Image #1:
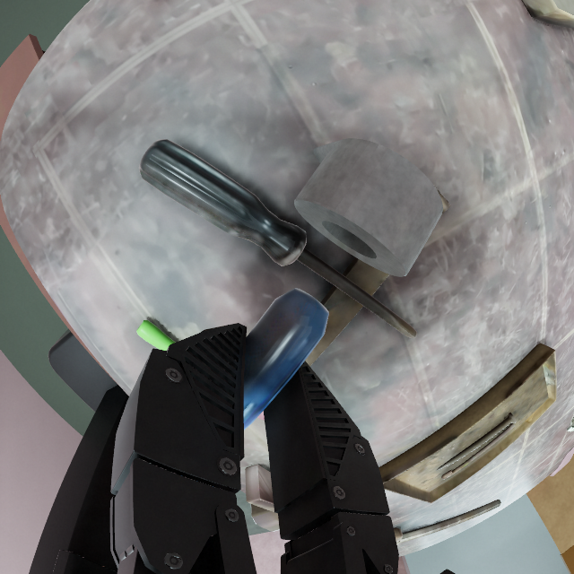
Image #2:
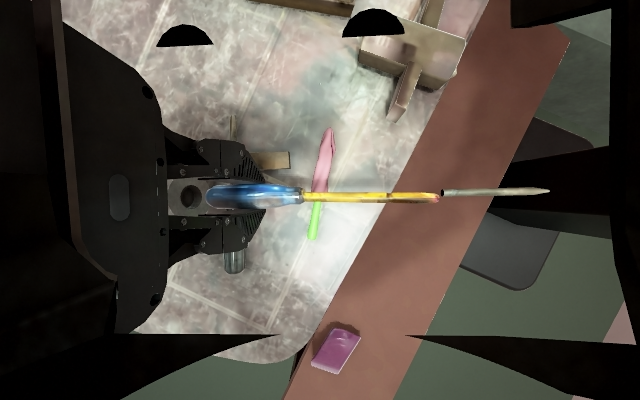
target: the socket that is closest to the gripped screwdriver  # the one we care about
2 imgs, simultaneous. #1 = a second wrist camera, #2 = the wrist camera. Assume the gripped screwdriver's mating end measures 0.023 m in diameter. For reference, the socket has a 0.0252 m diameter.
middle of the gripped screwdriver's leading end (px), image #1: (314, 297)
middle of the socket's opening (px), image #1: (349, 240)
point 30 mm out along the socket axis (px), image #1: (306, 304)
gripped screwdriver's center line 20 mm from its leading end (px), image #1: (283, 337)
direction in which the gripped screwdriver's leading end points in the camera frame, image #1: [0.58, -0.79, -0.20]
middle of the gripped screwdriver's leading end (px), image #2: (209, 197)
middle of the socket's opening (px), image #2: (191, 197)
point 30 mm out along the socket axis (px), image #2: (214, 197)
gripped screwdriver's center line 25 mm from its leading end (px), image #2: (232, 196)
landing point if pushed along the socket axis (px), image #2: (189, 197)
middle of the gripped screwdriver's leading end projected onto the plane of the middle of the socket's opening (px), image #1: (352, 240)
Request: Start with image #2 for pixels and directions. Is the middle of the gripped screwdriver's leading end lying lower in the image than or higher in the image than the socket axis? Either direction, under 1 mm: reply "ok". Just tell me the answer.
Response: ok
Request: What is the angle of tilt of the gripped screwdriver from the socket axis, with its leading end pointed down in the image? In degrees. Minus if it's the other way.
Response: 1
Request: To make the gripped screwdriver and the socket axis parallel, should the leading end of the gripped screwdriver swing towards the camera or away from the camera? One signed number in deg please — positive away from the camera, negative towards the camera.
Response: 9
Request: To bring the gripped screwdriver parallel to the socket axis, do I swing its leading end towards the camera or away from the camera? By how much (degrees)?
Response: 9° away
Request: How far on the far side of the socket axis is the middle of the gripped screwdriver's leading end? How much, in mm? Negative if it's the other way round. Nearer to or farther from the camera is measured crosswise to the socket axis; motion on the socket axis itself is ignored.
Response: -3.0
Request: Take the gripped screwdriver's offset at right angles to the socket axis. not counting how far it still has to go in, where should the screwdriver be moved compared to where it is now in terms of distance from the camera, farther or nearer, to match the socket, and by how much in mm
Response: farther, 3.0 mm
